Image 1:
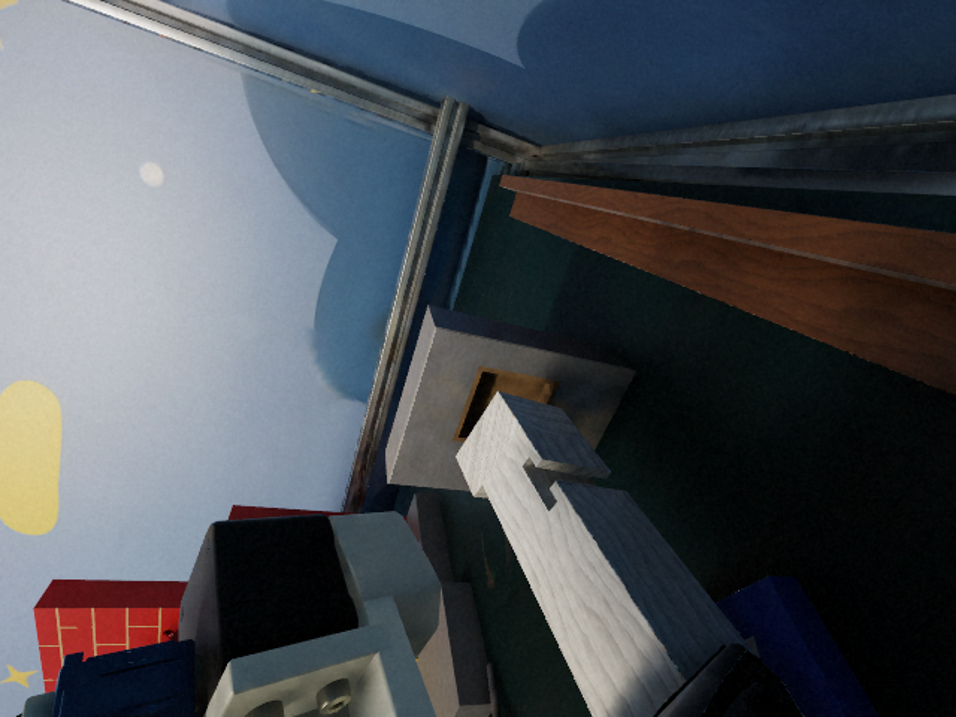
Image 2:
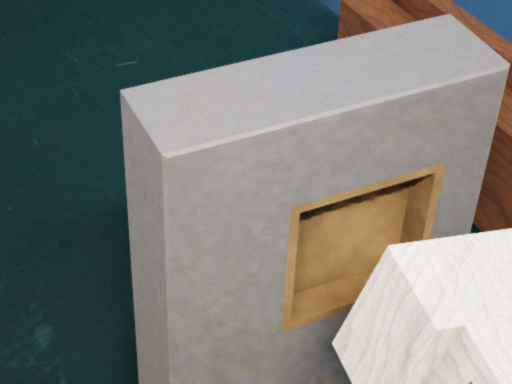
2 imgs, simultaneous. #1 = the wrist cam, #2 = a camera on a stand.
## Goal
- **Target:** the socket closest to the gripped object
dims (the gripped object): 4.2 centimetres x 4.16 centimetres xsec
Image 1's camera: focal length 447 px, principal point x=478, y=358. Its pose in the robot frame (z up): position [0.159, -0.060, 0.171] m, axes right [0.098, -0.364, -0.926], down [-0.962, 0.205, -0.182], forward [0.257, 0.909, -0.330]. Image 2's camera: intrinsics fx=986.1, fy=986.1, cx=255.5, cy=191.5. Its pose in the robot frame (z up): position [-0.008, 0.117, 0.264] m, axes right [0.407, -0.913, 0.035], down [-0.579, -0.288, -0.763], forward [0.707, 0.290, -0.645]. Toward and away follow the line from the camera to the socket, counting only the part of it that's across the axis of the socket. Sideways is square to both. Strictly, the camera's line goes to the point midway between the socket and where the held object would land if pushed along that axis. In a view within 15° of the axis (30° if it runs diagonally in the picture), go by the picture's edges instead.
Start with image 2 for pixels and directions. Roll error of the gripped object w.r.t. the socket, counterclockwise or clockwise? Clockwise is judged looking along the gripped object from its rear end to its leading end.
clockwise
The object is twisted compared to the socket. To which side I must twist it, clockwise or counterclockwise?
Counterclockwise
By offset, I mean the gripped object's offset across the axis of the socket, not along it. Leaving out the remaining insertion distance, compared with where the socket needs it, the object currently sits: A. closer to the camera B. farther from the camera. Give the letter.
A
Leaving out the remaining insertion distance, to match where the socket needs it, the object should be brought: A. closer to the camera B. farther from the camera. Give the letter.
B
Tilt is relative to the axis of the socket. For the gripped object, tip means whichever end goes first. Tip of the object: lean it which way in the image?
Left
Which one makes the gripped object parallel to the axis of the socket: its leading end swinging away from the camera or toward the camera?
away
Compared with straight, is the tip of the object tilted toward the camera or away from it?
The tip is tilted 6° toward the camera.
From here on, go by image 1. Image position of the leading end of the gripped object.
x=509, y=431
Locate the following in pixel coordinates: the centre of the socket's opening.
x=506, y=411
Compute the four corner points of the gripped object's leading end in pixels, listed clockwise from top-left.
x=497, y=390, x=561, y=408, x=519, y=466, x=455, y=456
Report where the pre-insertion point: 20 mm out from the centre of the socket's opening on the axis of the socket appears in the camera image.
x=516, y=433
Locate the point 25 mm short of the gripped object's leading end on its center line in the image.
x=531, y=467
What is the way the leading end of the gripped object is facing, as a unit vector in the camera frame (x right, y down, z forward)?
[-0.35, -0.54, 0.77]
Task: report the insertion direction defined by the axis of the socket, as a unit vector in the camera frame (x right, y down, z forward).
[-0.21, -0.46, 0.86]
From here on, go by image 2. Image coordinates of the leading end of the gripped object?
x=422, y=285
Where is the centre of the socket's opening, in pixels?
x=361, y=249
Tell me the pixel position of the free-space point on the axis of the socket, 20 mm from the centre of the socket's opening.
x=398, y=295
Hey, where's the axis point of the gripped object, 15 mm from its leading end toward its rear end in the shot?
x=449, y=331
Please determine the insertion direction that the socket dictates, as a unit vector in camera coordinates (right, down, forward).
[-0.43, -0.59, 0.68]
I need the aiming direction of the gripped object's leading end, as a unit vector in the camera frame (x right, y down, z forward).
[-0.37, -0.73, 0.58]
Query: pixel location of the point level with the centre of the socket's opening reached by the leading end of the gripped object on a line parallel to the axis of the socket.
x=374, y=228
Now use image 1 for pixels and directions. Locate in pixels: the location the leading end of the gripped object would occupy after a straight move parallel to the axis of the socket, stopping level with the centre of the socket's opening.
x=496, y=404
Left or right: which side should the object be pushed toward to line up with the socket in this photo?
right
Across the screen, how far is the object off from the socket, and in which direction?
3.3 mm to the left
